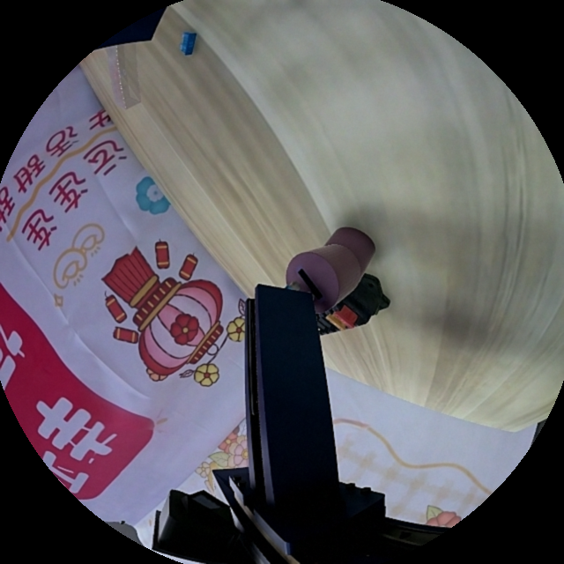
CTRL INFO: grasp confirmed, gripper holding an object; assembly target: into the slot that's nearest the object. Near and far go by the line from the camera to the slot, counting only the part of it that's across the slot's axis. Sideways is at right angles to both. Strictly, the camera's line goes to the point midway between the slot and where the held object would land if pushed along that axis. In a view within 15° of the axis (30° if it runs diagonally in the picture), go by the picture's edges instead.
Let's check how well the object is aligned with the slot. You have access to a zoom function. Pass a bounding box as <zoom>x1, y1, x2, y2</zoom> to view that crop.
<zoom>260, 240, 360, 340</zoom>
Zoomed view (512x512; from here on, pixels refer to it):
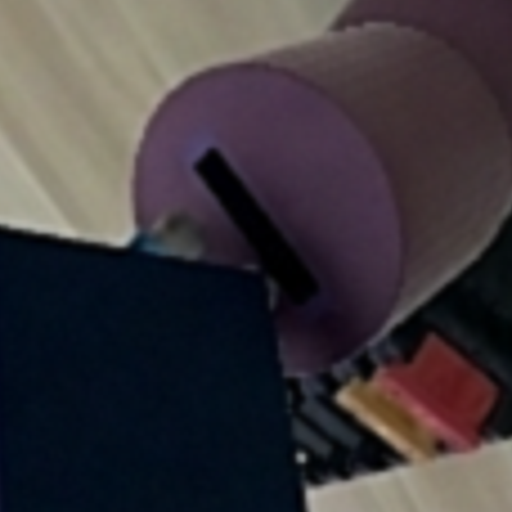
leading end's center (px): x=227, y=246
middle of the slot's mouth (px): x=255, y=226
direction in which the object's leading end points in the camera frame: [0.46, -0.61, 0.65]
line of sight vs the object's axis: 47 degrees
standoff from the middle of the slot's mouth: 2 mm
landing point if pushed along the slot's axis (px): x=241, y=239
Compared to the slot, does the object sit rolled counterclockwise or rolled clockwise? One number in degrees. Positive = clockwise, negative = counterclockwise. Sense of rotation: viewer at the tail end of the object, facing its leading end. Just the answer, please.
0
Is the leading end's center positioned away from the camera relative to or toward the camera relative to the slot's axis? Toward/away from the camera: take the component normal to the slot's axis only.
away
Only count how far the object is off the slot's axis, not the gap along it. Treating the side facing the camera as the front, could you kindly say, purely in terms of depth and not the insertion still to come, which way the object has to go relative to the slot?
Toward the front
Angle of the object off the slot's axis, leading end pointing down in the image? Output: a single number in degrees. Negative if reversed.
-22
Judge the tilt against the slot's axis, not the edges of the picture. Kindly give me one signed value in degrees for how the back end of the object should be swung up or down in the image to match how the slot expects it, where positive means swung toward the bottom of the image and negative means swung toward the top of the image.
-22°
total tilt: 22 degrees
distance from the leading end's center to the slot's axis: 3 mm
